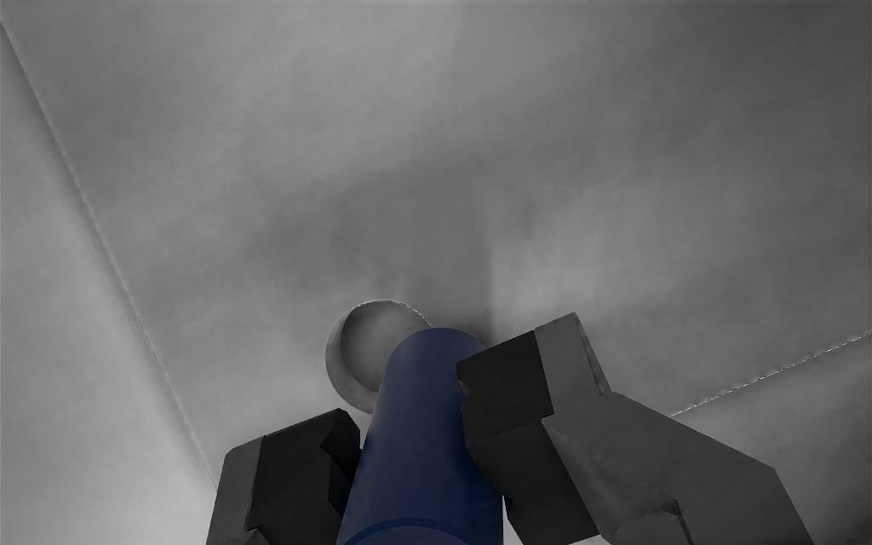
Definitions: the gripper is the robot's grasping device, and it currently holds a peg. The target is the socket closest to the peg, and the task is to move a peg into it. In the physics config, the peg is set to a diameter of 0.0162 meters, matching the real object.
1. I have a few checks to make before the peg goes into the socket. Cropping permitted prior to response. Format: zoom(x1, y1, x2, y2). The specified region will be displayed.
zoom(230, 115, 660, 545)
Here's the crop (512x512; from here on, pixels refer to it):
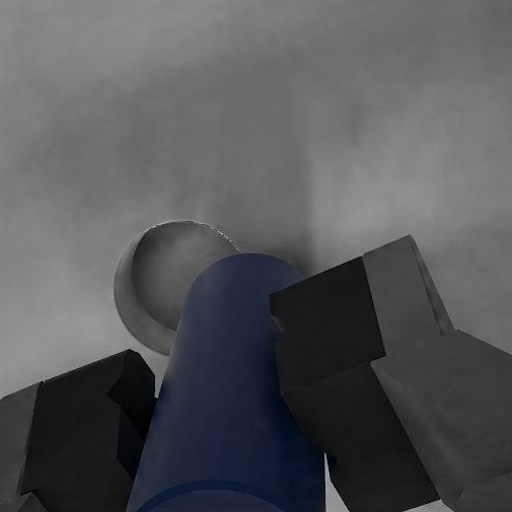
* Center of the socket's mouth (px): [182, 289]

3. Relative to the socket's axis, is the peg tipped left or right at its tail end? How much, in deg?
0°
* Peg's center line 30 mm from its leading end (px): [235, 448]
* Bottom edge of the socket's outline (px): [182, 357]

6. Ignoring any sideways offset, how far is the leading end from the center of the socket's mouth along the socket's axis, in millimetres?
Unclear when looking along the axis: roughly 0 to 7 mm. A side view would help.
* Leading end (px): [252, 316]
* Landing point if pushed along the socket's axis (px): [254, 307]

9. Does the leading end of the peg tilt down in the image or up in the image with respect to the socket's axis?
Up

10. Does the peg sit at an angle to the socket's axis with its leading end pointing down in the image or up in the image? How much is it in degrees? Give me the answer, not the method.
Up, 13°

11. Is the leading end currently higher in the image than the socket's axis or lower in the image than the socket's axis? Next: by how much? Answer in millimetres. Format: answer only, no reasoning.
Lower, 2 mm
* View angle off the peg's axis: 24°
